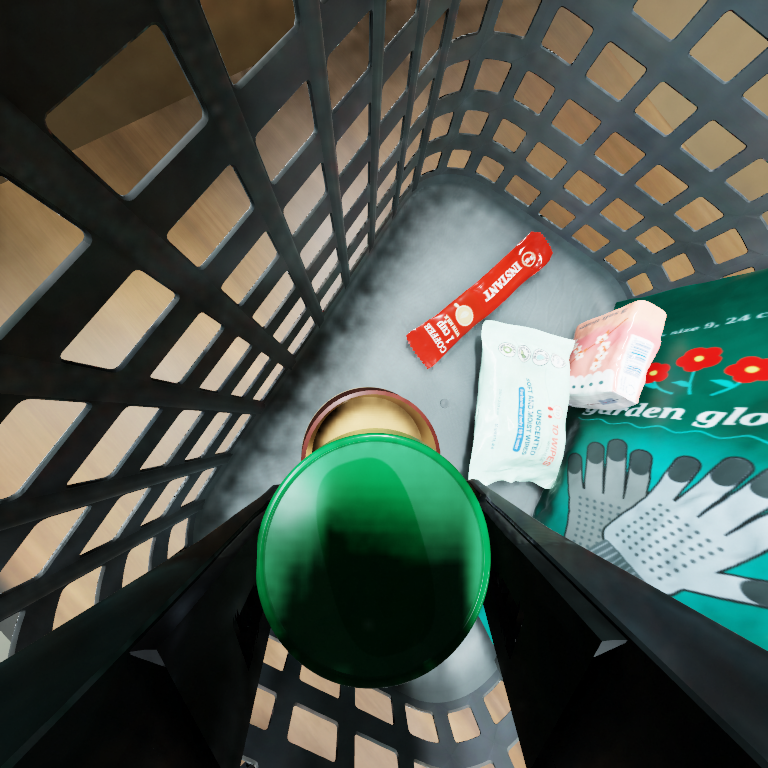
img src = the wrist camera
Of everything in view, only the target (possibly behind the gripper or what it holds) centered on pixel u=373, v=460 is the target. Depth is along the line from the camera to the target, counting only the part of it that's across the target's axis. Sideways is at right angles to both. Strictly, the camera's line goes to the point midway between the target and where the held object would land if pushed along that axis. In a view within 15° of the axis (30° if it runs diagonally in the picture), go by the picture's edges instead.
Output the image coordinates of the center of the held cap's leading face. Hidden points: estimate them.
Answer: (375, 521)
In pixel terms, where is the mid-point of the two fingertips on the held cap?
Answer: (375, 496)
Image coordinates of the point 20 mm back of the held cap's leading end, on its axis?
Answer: (374, 552)
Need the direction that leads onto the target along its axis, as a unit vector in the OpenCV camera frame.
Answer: [-0.15, 0.11, 0.98]
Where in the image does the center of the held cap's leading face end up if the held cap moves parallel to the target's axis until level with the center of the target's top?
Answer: (371, 509)
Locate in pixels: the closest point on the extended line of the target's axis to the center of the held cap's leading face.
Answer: (377, 466)
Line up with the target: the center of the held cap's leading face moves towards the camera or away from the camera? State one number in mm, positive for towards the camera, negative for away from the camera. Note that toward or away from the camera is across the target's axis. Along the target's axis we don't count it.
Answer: 18.0
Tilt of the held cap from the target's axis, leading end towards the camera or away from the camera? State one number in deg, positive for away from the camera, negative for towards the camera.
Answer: 3
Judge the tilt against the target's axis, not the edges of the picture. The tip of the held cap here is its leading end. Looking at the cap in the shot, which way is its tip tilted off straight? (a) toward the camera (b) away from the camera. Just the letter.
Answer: b
